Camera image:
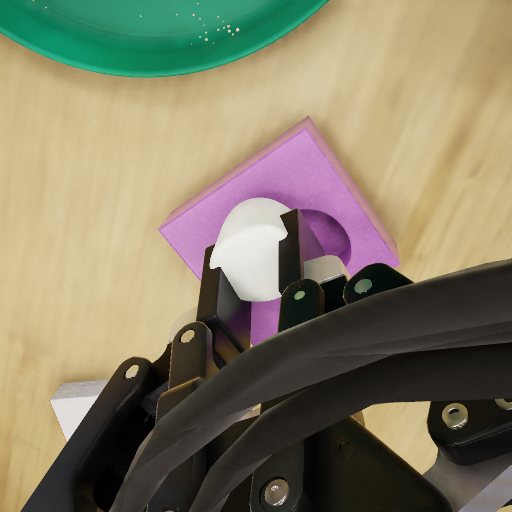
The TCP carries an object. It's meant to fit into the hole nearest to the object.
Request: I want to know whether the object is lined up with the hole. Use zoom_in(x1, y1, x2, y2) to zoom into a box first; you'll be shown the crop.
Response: zoom_in(170, 100, 450, 380)
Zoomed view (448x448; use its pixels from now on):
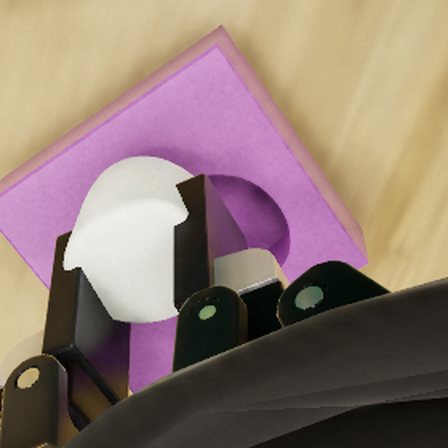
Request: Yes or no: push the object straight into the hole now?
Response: No. Move the object 17 mm right and 5 mm to the far side. Then slide it straight in.
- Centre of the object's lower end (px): [154, 209]
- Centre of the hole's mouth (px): [222, 234]
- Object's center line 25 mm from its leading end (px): [139, 257]
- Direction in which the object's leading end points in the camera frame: [0.14, -0.43, 0.89]
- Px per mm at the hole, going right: 4.3
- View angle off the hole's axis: 24 deg
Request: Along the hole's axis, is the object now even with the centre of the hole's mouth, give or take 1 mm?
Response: No
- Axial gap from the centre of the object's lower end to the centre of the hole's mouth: 6 mm
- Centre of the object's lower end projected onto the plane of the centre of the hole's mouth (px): [157, 199]
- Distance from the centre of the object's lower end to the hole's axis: 17 mm
